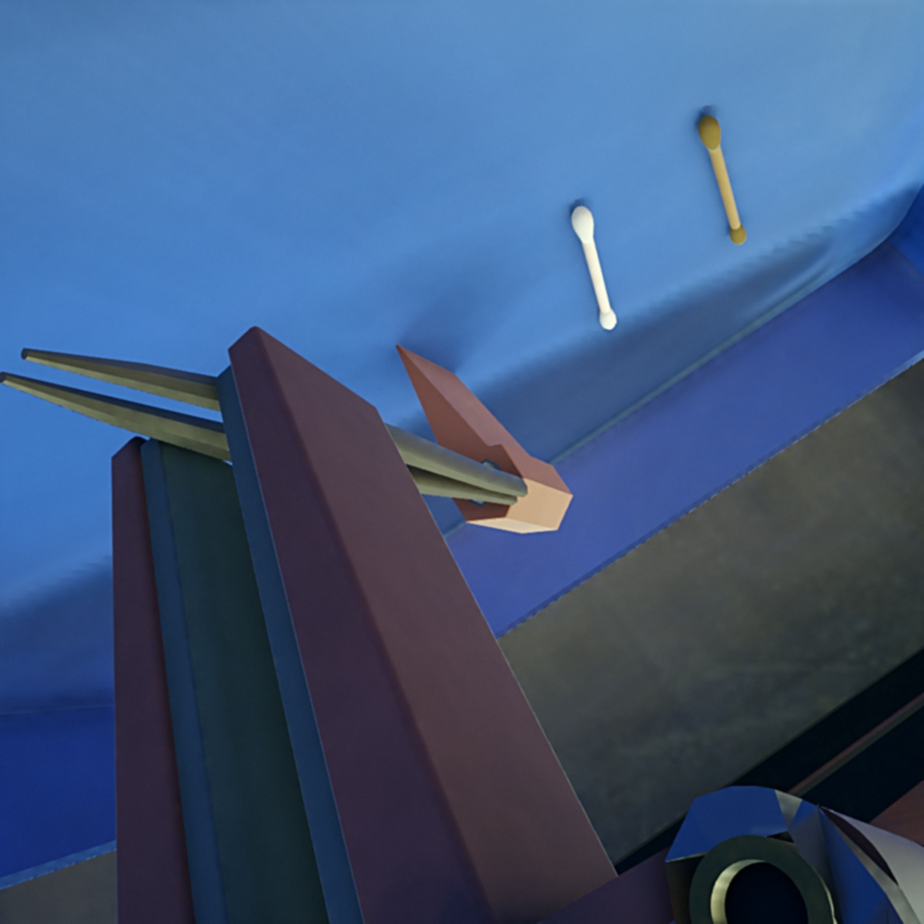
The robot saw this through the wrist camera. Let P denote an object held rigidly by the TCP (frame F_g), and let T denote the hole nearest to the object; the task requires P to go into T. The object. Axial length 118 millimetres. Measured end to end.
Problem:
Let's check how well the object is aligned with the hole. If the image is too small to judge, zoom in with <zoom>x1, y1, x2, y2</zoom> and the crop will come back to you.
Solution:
<zoom>420, 400, 580, 560</zoom>
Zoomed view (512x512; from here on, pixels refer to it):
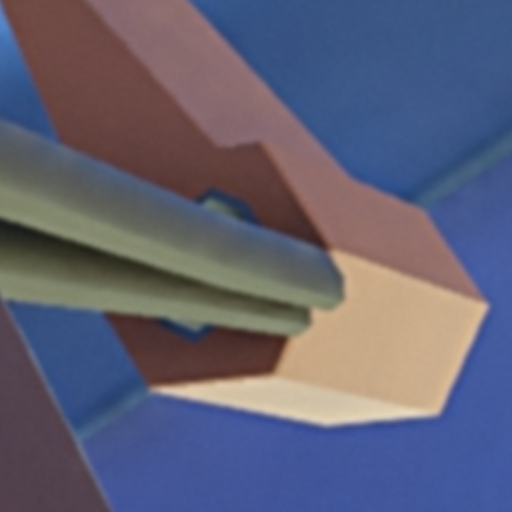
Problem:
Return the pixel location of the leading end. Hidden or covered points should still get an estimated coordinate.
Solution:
[302, 290]
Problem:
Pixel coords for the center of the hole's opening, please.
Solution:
[203, 264]
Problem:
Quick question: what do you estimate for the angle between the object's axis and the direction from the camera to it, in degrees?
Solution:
22
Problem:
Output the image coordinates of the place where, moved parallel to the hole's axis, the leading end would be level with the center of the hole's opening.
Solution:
[311, 292]
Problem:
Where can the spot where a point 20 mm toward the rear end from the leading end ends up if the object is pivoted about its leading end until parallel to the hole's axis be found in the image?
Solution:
[180, 251]
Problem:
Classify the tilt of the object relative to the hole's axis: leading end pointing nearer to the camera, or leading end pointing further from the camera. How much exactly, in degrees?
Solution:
1° further
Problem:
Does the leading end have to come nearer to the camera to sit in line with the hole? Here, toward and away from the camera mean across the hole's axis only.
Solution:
No
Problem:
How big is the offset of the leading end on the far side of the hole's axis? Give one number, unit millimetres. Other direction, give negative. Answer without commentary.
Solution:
-8.2
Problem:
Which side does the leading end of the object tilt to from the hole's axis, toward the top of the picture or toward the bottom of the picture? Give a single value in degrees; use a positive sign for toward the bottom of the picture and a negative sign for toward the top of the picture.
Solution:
-1
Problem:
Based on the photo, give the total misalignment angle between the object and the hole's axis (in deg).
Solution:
2
